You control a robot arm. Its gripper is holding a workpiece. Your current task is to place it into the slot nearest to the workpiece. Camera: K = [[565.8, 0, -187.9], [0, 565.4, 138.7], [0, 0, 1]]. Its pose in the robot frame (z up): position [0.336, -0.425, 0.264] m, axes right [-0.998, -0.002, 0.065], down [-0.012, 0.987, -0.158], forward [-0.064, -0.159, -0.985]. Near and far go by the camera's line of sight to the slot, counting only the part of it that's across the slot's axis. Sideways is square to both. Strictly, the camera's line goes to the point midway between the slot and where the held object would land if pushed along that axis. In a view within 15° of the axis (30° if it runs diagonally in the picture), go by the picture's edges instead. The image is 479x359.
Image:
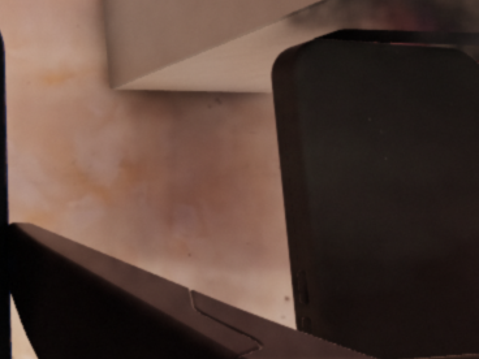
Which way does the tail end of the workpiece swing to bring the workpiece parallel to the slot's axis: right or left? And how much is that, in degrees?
1 degree right

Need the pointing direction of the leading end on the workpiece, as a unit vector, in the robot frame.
[-0.02, -1.00, 0.01]

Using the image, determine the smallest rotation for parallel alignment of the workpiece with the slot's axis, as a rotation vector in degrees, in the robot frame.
[0, 0, 1]

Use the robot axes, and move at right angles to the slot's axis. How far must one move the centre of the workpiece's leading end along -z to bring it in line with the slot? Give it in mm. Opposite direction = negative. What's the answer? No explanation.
3

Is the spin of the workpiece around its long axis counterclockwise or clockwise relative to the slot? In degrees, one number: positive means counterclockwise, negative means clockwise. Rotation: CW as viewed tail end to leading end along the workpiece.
-2

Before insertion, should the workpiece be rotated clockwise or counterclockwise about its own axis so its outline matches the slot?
Counterclockwise

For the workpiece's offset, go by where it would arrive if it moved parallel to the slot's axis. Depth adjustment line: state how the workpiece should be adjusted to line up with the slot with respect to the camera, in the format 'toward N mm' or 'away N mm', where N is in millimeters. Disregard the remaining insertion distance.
away 20 mm
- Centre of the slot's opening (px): [422, 37]
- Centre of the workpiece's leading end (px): [374, 46]
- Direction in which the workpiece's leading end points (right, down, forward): [0.03, -0.99, 0.15]

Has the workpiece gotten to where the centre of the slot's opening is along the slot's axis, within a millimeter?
No
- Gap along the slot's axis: 5 mm
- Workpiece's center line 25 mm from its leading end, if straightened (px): [385, 116]
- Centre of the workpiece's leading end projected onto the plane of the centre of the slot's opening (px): [372, 32]
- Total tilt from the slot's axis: 1 degree
